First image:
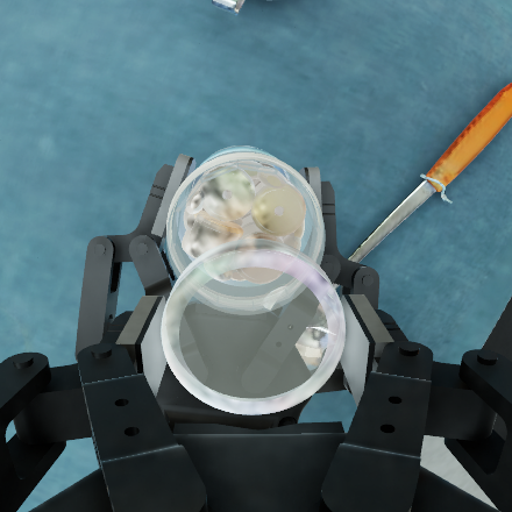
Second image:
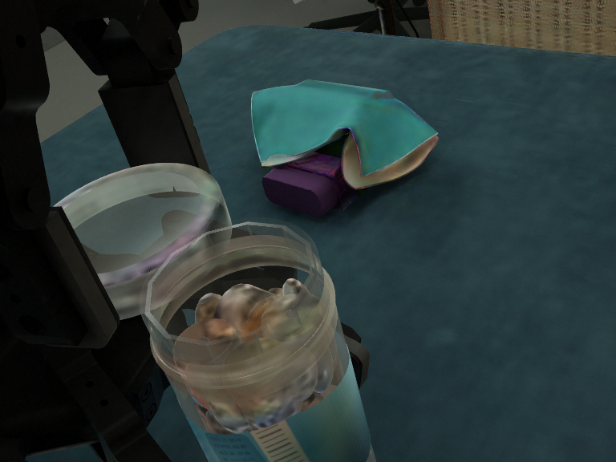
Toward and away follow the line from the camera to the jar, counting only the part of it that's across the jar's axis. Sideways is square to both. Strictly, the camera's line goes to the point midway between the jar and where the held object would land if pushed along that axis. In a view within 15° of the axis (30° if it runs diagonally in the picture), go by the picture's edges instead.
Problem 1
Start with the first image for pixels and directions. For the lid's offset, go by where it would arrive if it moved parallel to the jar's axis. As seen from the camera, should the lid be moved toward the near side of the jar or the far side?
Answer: near
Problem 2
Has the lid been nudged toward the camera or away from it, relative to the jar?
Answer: Away from it
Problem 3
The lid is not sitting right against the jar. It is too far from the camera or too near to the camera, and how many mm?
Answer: Too far from the camera, by 24.3 mm.
